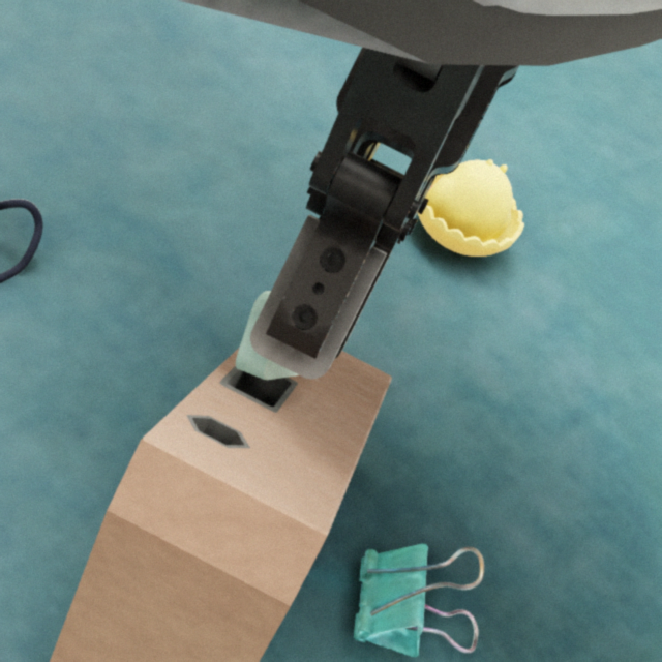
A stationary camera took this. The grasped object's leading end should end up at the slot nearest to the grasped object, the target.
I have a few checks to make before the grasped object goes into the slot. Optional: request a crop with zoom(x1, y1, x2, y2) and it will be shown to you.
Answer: zoom(190, 320, 320, 450)
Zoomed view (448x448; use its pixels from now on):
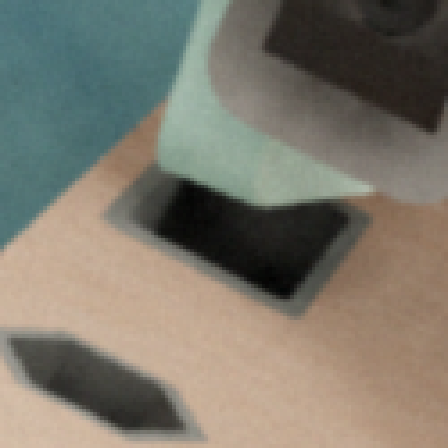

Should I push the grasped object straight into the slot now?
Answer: Not yet. Tilt the grasped object's back end 9° right and 4° towards the camera, pivoting on its leading end. Turn it 16° counterclockwise, as seen from its back end. Then push it straight in.

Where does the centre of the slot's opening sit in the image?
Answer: (242, 217)

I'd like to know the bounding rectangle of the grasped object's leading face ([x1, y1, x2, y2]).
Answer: [146, 150, 386, 209]

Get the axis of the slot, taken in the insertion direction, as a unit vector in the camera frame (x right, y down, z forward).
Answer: [-0.44, 0.87, 0.21]

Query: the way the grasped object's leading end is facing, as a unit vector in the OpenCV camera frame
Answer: [-0.30, 0.95, 0.14]

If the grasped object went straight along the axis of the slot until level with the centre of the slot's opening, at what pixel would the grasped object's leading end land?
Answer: (248, 220)
